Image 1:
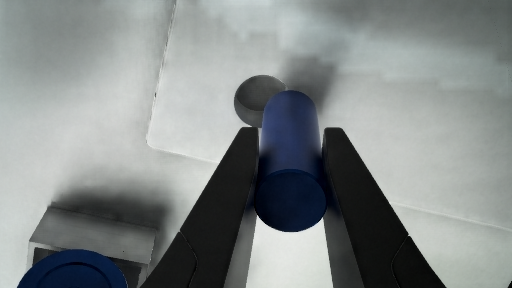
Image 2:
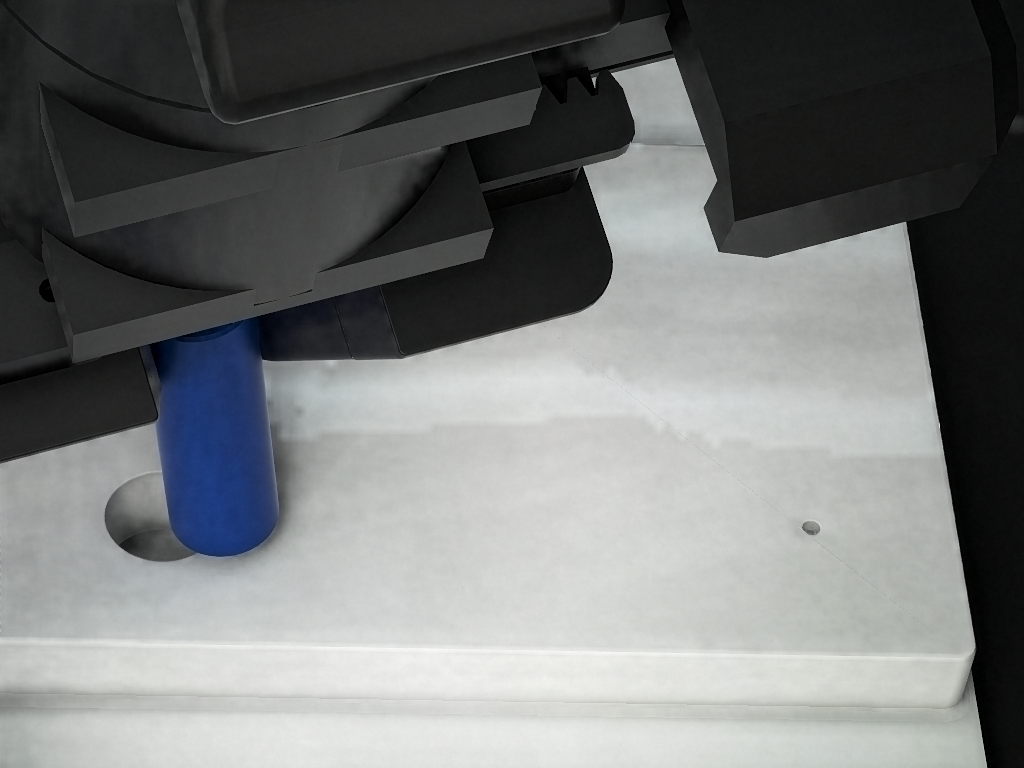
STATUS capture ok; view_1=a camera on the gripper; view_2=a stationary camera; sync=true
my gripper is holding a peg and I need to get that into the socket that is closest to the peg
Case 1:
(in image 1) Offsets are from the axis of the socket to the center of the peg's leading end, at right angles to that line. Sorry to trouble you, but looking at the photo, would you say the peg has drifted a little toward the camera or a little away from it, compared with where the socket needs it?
away
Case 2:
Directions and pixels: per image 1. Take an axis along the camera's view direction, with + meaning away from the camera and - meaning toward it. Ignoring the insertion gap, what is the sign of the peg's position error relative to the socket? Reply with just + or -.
+
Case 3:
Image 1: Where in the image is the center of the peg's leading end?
(290,115)
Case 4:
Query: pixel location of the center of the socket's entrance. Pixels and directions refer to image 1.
(262,102)
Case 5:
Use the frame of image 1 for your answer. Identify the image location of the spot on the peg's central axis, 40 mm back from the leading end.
(290,181)
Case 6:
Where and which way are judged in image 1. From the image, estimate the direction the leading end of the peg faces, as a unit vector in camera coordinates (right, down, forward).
[0.06, -0.44, 0.90]
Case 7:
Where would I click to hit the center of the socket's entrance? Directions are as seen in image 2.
(163,515)
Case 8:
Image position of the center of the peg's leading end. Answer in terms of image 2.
(224,514)
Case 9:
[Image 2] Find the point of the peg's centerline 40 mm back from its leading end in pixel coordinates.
(200,337)
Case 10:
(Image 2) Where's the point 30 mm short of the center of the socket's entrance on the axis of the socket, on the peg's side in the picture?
(165,379)
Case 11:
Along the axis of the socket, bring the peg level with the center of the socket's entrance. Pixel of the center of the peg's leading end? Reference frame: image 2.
(224,522)
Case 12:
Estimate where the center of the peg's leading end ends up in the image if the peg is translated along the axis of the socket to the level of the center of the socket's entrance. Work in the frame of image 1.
(289,112)
